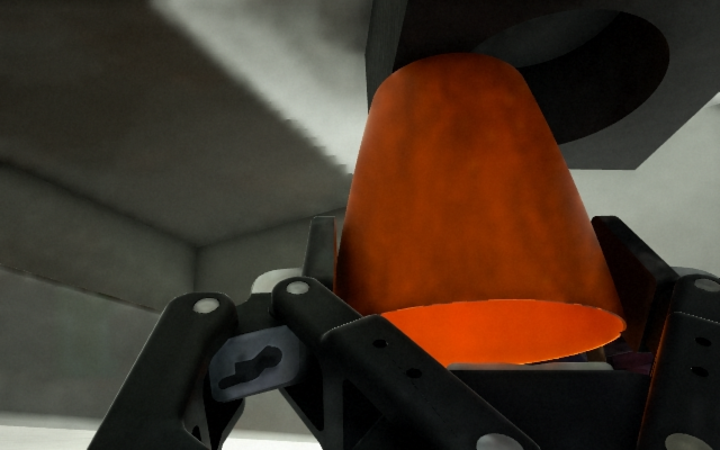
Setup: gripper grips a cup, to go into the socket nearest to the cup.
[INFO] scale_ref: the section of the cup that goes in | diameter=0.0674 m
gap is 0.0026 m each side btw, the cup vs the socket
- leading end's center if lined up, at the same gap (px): (549, 98)

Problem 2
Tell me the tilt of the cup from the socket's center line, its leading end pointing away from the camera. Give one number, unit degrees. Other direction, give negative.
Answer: 1.2
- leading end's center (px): (448, 103)

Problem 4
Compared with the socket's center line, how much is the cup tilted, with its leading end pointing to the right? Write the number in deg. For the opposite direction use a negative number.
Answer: 1.2

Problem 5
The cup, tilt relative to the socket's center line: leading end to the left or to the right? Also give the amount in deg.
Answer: right, 1.2 degrees
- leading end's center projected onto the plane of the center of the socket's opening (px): (447, 97)
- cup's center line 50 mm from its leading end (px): (461, 243)
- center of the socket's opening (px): (548, 92)
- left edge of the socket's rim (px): (439, 115)
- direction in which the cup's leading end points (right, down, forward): [-0.01, -0.91, 0.42]
